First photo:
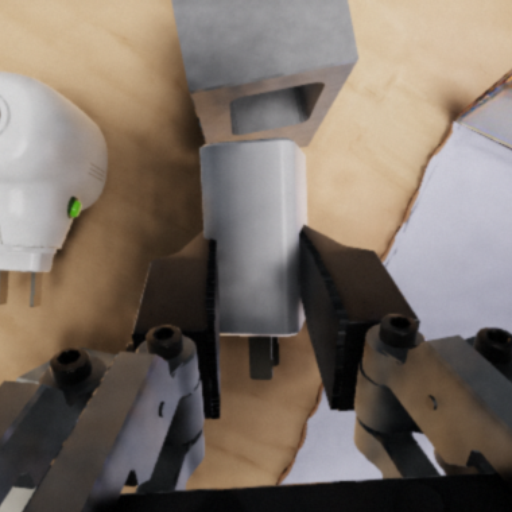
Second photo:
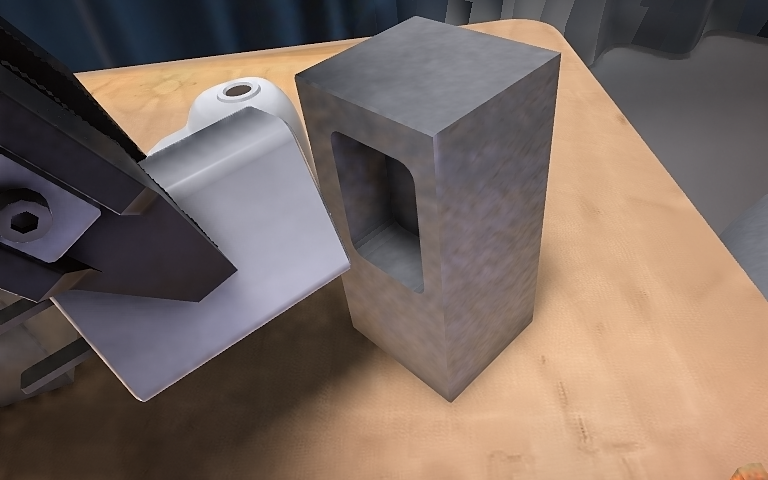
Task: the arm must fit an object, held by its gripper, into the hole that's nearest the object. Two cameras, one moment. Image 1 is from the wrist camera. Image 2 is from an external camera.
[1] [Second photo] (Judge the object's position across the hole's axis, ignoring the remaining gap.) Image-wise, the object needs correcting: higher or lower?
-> Lower

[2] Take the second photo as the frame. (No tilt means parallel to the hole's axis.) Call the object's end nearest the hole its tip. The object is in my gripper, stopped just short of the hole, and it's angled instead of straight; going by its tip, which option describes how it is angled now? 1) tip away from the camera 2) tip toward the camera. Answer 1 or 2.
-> 2

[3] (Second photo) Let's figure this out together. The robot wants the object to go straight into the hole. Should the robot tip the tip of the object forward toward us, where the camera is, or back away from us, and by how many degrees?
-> Back away from us, 9.7 degrees.
